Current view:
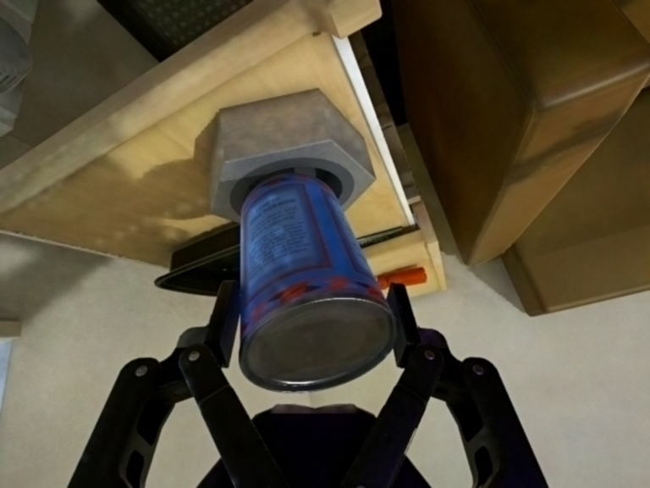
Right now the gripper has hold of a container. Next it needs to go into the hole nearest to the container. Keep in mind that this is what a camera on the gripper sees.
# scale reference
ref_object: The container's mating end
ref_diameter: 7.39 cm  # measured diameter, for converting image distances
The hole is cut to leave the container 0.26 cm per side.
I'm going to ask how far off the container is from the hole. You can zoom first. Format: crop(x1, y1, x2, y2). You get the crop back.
crop(120, 120, 430, 430)
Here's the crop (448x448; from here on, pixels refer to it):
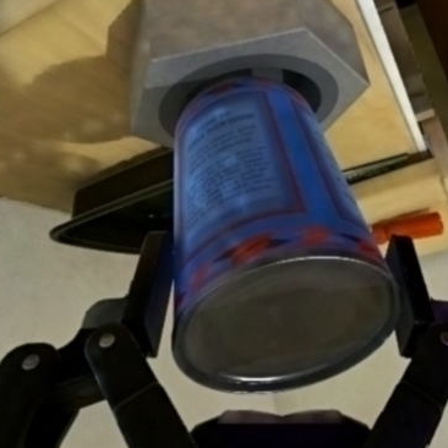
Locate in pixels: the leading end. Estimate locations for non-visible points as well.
(248, 141)
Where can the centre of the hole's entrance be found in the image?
(251, 111)
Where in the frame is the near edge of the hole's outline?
(244, 68)
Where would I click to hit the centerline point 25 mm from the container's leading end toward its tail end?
(254, 170)
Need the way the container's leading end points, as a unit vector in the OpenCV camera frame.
[-0.21, -0.62, 0.76]
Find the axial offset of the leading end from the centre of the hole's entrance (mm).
21.5
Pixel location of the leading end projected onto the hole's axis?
(257, 146)
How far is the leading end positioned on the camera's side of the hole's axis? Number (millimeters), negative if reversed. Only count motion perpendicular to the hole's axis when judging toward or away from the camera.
7.3
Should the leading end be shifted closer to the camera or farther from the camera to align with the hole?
Farther
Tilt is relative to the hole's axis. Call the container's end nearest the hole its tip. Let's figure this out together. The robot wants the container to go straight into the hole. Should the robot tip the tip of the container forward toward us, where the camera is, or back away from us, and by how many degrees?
Forward toward us, 29 degrees.
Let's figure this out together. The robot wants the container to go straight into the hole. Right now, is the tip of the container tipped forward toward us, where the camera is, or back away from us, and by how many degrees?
Back away from us, 29 degrees.
